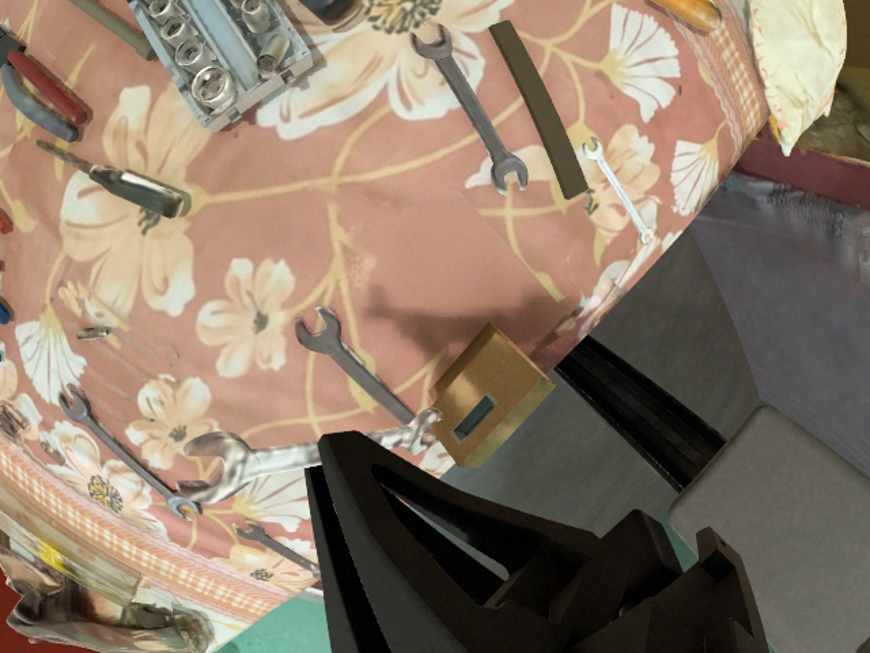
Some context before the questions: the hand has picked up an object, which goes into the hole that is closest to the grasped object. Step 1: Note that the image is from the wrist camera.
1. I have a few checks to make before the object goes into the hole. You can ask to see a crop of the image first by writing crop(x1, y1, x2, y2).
crop(330, 340, 500, 510)
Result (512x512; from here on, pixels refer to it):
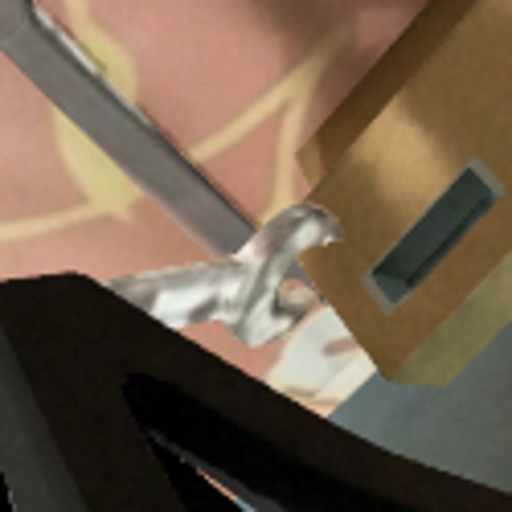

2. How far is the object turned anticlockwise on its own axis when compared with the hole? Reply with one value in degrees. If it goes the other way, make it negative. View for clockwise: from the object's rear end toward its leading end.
17.0

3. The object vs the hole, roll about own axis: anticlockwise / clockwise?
Anticlockwise

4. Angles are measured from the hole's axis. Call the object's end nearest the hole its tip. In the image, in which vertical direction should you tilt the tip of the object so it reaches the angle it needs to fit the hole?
Down

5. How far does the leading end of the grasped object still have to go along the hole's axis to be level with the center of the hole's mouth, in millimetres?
31.8 mm

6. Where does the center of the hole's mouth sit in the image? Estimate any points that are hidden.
(431, 236)

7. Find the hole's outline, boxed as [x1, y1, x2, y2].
[368, 165, 497, 306]

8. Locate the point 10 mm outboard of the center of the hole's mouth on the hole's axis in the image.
(398, 226)

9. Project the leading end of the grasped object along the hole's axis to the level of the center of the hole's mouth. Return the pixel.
(439, 292)

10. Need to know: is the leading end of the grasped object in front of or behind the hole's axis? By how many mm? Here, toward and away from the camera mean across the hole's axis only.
In front, 4.1 mm

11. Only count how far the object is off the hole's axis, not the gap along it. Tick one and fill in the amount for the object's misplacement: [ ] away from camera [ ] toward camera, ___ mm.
Toward camera, 4.1 mm

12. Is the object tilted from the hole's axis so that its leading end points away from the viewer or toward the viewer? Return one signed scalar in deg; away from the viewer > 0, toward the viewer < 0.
6.3

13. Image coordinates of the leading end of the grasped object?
(322, 265)

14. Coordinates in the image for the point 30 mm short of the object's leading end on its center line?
(179, 296)
